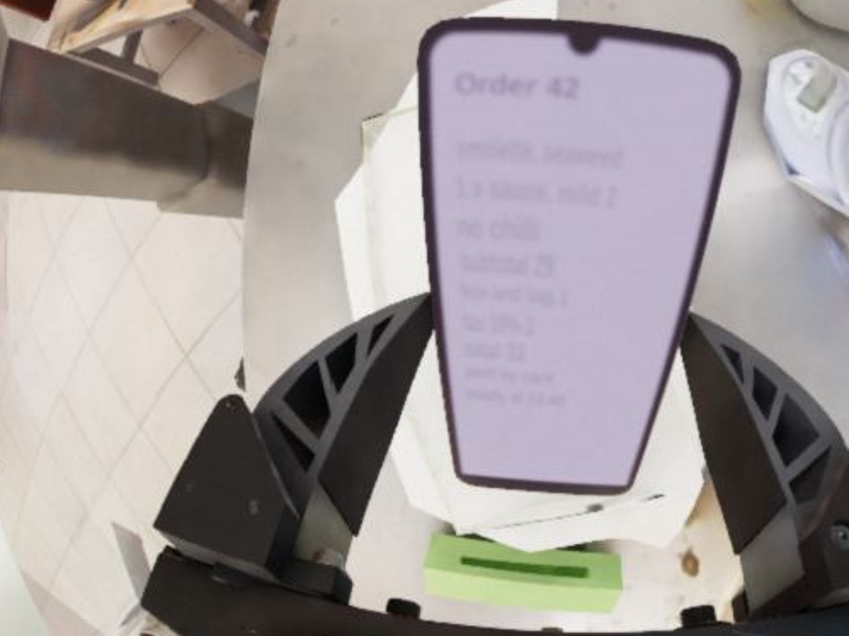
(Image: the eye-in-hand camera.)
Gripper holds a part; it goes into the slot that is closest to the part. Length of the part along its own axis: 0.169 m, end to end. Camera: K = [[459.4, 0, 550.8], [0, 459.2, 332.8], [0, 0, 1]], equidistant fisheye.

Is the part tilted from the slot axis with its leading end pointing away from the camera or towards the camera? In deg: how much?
away, 8.9 degrees
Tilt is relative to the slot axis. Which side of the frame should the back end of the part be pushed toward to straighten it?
Right
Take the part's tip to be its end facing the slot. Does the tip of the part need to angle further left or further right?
Further left
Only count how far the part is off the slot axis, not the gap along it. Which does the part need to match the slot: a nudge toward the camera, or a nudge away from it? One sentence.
It needs a nudge away from the camera.
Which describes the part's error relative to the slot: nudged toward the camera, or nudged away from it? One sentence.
It's nudged toward the camera.
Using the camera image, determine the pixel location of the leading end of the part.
x=542, y=488
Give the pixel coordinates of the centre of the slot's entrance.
x=525, y=567
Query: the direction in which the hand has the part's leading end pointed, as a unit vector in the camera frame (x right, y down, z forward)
[-0.06, 0.79, 0.61]
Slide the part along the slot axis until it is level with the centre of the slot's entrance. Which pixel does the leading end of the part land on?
x=523, y=586
